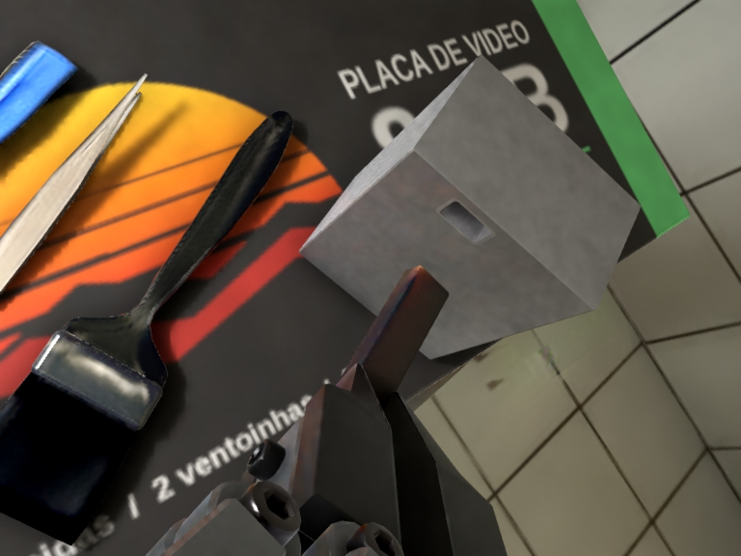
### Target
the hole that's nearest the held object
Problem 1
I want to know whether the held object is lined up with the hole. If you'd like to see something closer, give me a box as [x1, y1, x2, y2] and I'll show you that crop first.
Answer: [300, 130, 570, 400]
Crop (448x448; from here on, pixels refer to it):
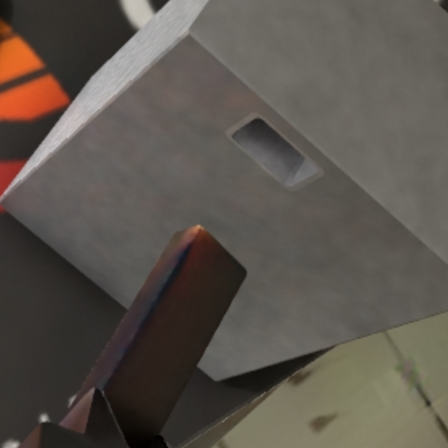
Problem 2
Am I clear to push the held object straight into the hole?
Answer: No. Turn the held object 9° counterclockwise, as seen from its tail end. Then push it straight in.
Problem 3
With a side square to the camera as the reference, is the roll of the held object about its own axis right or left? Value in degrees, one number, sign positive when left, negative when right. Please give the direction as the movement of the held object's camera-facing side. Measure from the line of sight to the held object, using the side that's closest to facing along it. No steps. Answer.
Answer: -27
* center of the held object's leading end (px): (212, 250)
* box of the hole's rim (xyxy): [229, 115, 320, 188]
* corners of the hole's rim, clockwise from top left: (229, 135), (258, 115), (320, 170), (289, 188)
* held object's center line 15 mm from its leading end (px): (161, 338)
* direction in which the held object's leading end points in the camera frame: [0.47, -0.75, 0.47]
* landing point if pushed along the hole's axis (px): (271, 153)
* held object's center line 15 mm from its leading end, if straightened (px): (159, 336)
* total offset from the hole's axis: 0 mm
